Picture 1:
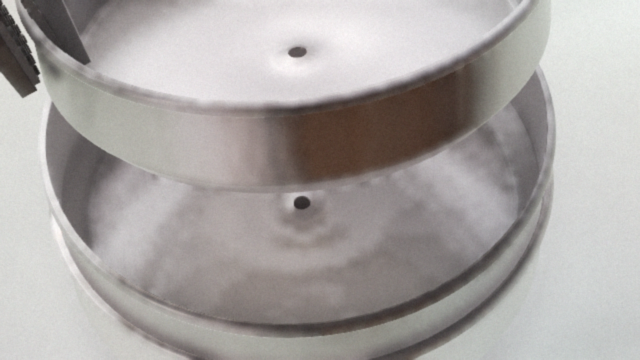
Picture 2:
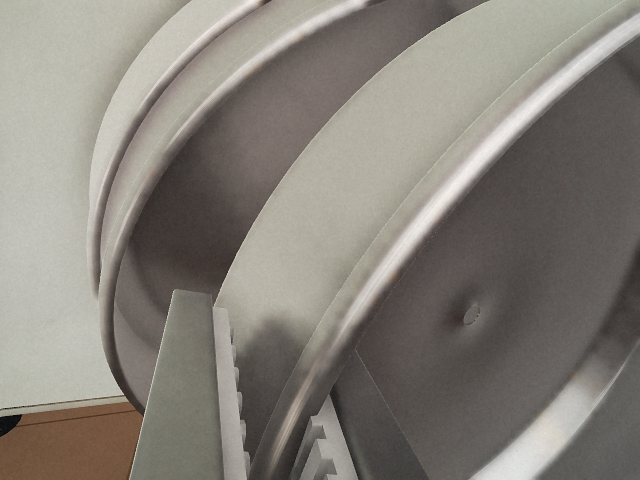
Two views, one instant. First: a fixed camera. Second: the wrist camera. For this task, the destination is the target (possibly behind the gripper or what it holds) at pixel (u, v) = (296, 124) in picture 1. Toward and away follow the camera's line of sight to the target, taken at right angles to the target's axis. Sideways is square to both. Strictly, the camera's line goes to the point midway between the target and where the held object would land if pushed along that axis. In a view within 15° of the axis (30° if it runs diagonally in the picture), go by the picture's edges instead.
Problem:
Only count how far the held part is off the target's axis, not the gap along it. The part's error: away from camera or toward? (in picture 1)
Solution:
Away from the camera.
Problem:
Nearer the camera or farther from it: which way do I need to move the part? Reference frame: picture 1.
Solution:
Nearer the camera.
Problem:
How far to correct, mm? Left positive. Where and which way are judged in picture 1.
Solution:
2.1 mm
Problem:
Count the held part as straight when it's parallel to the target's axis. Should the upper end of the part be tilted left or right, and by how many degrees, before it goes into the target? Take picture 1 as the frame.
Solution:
Right, 2 degrees
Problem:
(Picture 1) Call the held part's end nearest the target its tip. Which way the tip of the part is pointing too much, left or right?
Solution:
It points too much to the right.
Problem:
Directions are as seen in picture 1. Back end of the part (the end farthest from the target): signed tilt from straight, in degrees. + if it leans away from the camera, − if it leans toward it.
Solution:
11°
